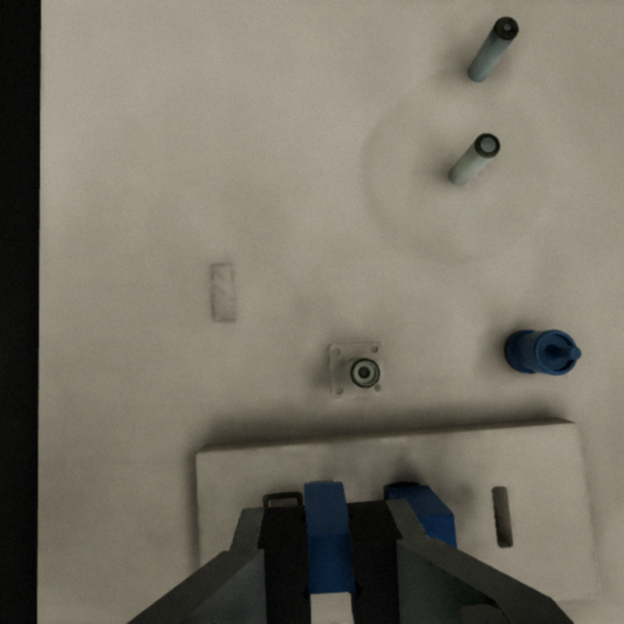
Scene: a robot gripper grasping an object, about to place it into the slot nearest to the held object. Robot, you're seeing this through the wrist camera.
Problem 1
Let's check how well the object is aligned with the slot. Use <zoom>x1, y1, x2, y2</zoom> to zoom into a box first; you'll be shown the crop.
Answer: <zoom>170, 324, 470, 624</zoom>
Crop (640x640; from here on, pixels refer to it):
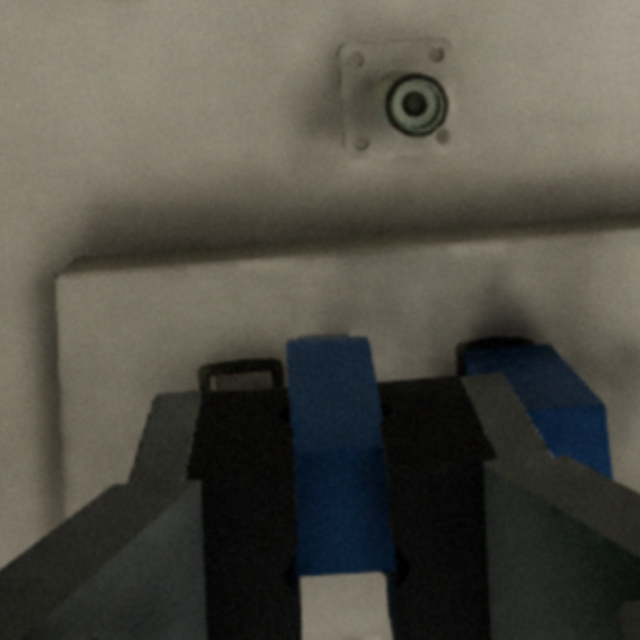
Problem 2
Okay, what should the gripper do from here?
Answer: Tilt the object's rear end 8.9 degrees further from the camera, pivoting on its leading end. Move the object 10.8 mm to the left and 8.7 mm further from the camera. Then push it straight in.
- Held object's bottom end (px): (327, 415)
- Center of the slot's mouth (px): (245, 451)
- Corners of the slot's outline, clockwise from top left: (208, 375), (272, 370), (281, 529), (217, 535)
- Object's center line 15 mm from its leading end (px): (335, 461)
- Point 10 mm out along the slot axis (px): (241, 495)
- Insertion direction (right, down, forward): [-0.04, 0.10, 0.99]
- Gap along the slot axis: 9.8 mm
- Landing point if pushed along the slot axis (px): (322, 380)
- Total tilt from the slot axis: 8.9 degrees
